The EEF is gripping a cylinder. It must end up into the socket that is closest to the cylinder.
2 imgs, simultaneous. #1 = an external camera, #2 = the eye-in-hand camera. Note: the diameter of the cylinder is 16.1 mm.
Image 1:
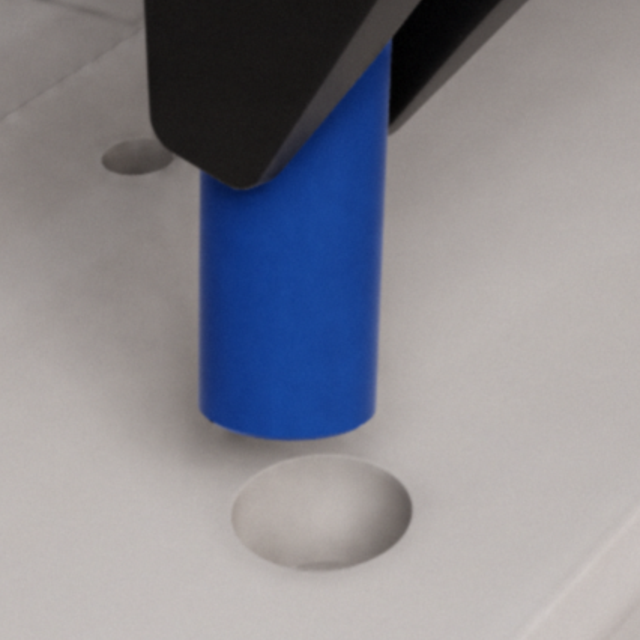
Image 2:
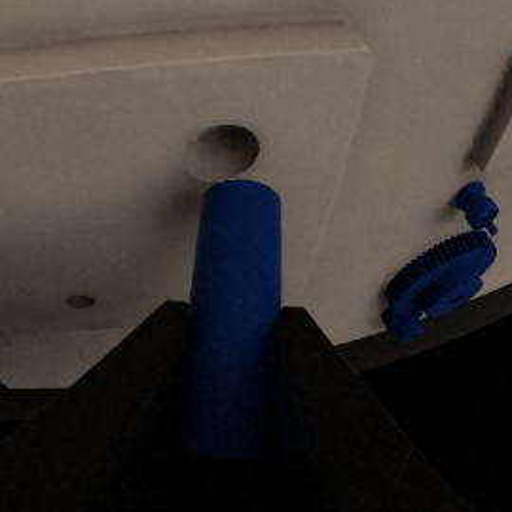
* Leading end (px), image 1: (286, 409)
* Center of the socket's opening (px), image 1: (320, 509)
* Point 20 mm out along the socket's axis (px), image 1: (309, 334)
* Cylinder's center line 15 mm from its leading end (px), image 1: (290, 250)
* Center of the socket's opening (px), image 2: (221, 155)
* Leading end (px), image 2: (241, 201)
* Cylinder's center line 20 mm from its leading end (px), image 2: (236, 292)
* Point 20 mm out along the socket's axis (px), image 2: (242, 228)
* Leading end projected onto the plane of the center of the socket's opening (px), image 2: (229, 160)
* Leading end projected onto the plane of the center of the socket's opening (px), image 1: (294, 512)
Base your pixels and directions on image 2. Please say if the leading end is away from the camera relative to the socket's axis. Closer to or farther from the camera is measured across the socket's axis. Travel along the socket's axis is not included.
Yes
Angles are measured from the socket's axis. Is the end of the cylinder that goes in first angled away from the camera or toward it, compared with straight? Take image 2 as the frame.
toward
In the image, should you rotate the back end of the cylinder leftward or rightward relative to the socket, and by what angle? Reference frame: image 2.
Rightward, 16°
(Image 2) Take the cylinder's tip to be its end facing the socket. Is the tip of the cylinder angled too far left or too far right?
Too far right
